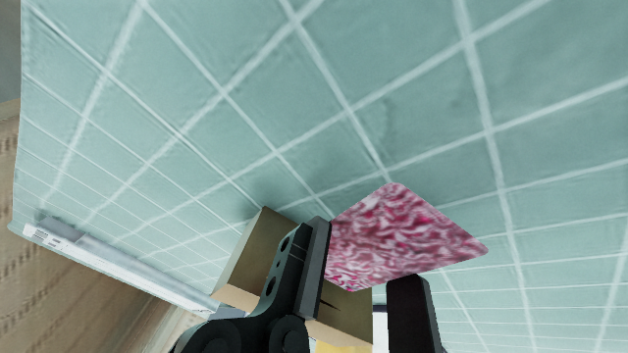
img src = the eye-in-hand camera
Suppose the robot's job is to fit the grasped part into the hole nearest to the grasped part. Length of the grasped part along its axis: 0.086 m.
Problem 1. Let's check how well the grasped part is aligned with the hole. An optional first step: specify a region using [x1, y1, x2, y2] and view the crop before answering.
[220, 73, 500, 353]
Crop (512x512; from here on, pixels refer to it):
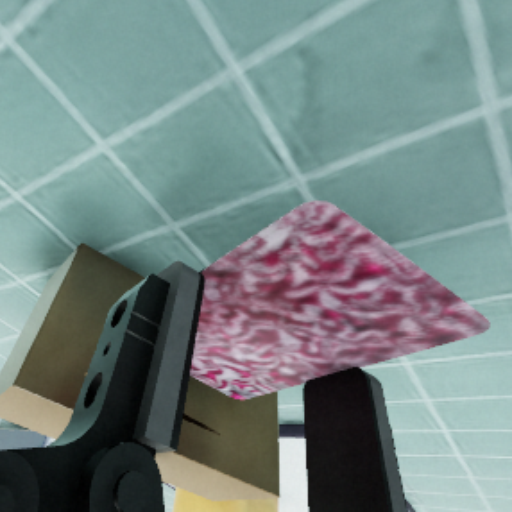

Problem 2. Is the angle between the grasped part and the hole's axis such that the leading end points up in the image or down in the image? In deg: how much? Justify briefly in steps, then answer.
Leading end at (175, 368)
50 mm back along its center line: (282, 323)
If it were straight, that would be at (281, 321)
The difference has a component of 1.9 px down in the image
At about 4.15 px/mm, that's 1.9 / 4.15 = 0.5 mm
Its tail end leans asin(0.5 / 50) = 1° that way, so its leading end points up in the image
Answer: 1° up
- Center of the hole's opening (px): (156, 403)
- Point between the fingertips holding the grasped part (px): (260, 342)
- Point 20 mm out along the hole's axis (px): (189, 392)
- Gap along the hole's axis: 14.2 mm
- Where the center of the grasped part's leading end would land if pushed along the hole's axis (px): (154, 378)
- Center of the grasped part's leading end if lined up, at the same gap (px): (179, 395)
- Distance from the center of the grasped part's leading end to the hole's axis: 8.4 mm
